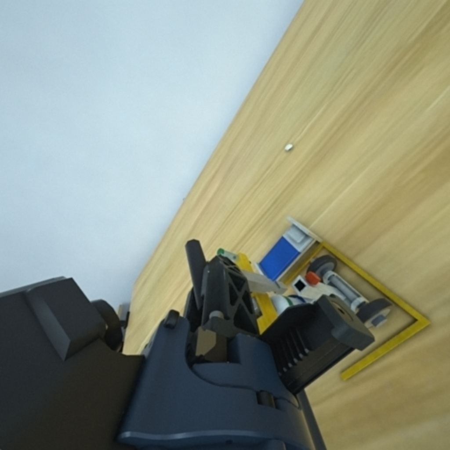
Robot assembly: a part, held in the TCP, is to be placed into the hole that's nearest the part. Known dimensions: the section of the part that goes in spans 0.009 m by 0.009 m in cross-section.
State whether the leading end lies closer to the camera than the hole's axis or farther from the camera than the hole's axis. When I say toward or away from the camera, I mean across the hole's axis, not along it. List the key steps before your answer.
Leading end at (284, 288), hole at (299, 285)
Gap along the axis ≈ 13.1 mm
Pushed straight in, it lands at (291, 290)
Its miss has a component of 7.1 px farther from the camera
Scale that way ≈ 0.89 px/mm
Offset = 7.1 / 0.89 = 8.0 mm
Answer: Farther
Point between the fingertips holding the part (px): (217, 263)
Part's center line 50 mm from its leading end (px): (250, 281)
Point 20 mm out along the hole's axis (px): (288, 282)
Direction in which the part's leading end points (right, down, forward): [0.78, 0.33, 0.52]
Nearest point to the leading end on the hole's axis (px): (292, 283)
